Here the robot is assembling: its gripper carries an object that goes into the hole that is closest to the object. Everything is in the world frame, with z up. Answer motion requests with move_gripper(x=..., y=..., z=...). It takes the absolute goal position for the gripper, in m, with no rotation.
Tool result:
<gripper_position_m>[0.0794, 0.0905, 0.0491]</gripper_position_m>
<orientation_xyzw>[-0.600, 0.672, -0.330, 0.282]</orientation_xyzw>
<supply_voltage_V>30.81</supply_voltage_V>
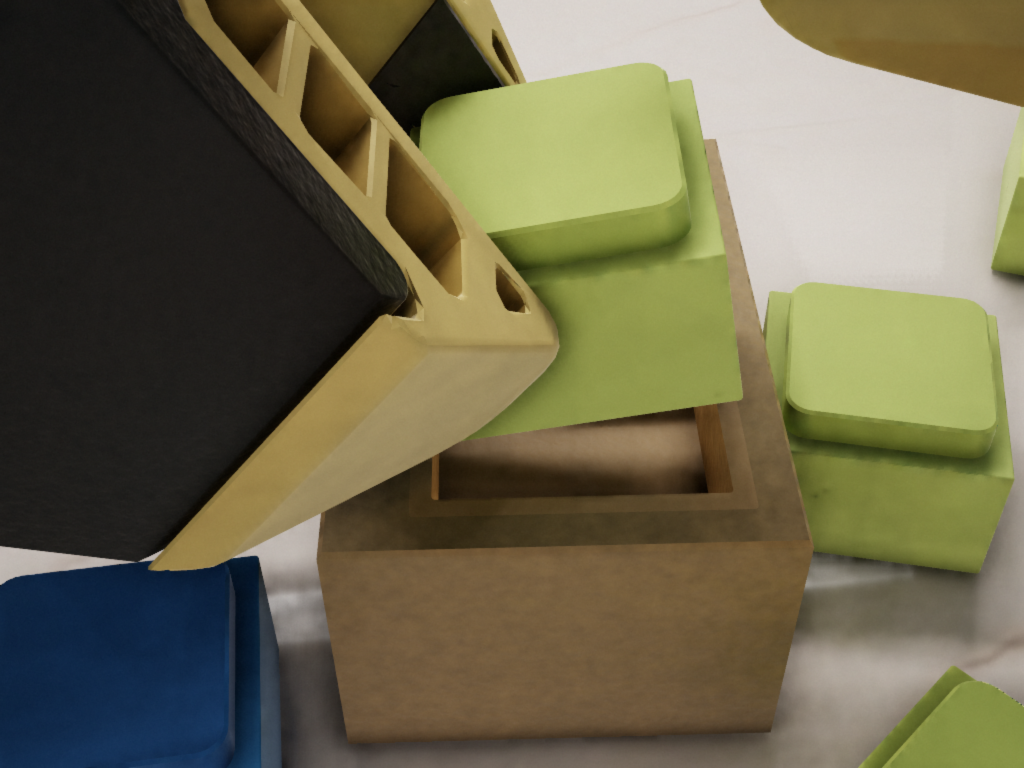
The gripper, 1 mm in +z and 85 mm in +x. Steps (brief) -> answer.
Now at [0.0794, 0.0905, 0.0491]
Move by [0.0850, 0.0000, 0.0010]
x: 0.0794 + 0.0850 = 0.1644
y: 0.0905 + 0.0000 = 0.0905
z: 0.0491 + 0.0010 = 0.0501
Answer: move_gripper(x=0.1644, y=0.0905, z=0.0501)

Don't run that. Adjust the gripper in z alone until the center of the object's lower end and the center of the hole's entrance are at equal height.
move_gripper(x=0.0794, y=0.0905, z=0.0403)
